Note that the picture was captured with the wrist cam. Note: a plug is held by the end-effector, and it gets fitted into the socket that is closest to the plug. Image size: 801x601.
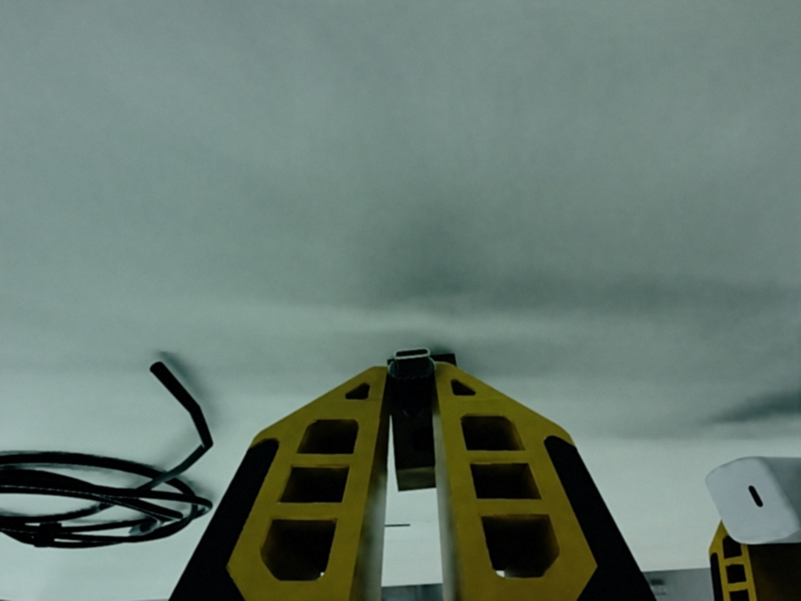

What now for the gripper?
Shift the plug 5.8 mm to the right and 3.2 mm nearer to the camera. Then slide it straight in.
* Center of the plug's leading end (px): (413, 411)
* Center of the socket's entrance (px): (432, 438)
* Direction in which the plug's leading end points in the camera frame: [0.03, 0.60, 0.80]
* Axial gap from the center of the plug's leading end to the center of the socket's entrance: 12.5 mm
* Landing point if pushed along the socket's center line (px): (413, 427)
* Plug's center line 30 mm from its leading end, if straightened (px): (411, 358)
